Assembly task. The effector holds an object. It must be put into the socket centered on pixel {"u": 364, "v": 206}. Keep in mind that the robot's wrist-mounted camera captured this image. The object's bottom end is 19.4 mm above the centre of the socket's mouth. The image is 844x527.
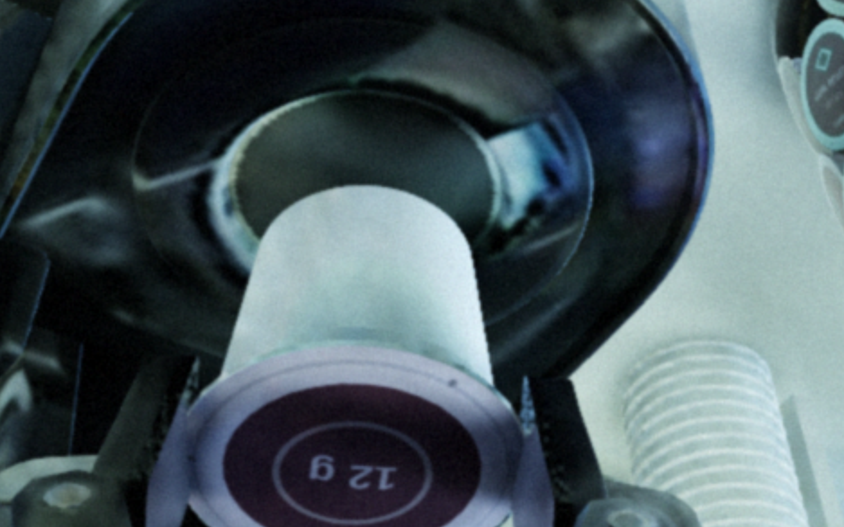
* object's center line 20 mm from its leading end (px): [360, 350]
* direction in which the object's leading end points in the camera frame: [-0.04, -0.61, 0.79]
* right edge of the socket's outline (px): [510, 213]
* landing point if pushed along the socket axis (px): [369, 189]

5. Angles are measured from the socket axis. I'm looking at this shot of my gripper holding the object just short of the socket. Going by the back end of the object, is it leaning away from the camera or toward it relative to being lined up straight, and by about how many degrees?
Toward the camera, 4°

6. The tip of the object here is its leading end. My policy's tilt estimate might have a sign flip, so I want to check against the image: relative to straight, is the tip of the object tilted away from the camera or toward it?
The tip is tilted away from the camera.
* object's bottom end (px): [365, 266]

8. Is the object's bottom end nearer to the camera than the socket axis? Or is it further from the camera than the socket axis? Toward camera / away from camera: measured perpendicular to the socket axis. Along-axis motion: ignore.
nearer

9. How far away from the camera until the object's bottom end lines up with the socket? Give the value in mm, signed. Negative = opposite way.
4.4
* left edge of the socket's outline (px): [214, 199]
